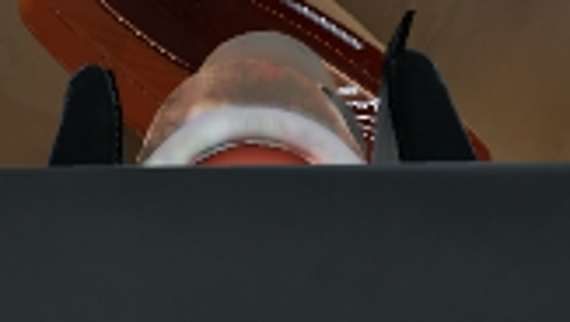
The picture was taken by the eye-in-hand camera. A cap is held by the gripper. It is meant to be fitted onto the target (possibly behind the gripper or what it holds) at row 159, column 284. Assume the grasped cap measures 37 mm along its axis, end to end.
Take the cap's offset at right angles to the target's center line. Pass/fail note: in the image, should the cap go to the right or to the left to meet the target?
To the right
